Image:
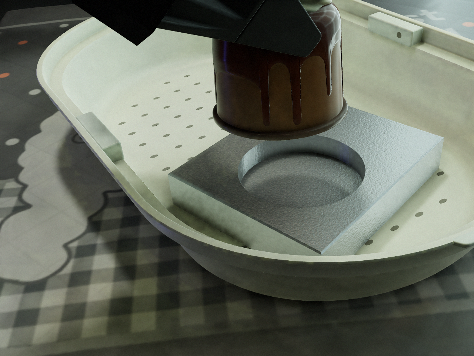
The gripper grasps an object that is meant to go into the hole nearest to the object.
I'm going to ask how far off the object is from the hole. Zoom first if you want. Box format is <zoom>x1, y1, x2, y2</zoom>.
<zoom>180, 10, 470, 300</zoom>
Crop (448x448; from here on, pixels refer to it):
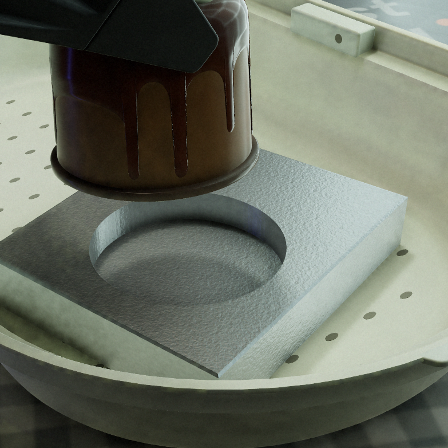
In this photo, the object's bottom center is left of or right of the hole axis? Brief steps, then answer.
Bottom at (154, 158), hole at (186, 244)
Gap along the axis ≈ 34.6 mm
Pushed straight in, it lands at (157, 251)
Its miss has a component of 29.4 px left
Scale that way ≈ 3.08 px/mm
Offset = 29.4 / 3.08 = 9.5 mm
So: Left
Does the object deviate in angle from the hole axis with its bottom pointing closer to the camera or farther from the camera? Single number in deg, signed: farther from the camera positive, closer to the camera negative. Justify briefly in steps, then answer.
Bottom at (154, 158)
20 mm back along its center line: (151, 94)
If it were straight, that would be at (151, 97)
The difference has a component of 3.7 px farther from the camera
At about 1.55 px/mm, that's 3.7 / 1.55 = 2.4 mm
Its top leans asin(2.4 / 20) = 7° that way, so its bottom points closer to the camera
So: -7
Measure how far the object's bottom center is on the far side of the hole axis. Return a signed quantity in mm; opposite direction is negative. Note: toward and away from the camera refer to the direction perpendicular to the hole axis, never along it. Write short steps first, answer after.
Bottom at (154, 158), hole at (186, 244)
Gap along the axis ≈ 34.6 mm
Pushed straight in, it lands at (157, 251)
Its miss has a component of 6.2 px closer to the camera
Scale that way ≈ 1.8 px/mm
Offset = 6.2 / 1.8 = 3.4 mm
So: -3.4
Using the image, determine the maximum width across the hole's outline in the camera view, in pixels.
197 px
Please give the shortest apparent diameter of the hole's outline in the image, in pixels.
113 px
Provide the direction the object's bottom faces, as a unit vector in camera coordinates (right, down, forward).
[0.07, 0.87, 0.49]
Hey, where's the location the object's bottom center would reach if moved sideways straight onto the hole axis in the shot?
(185, 151)
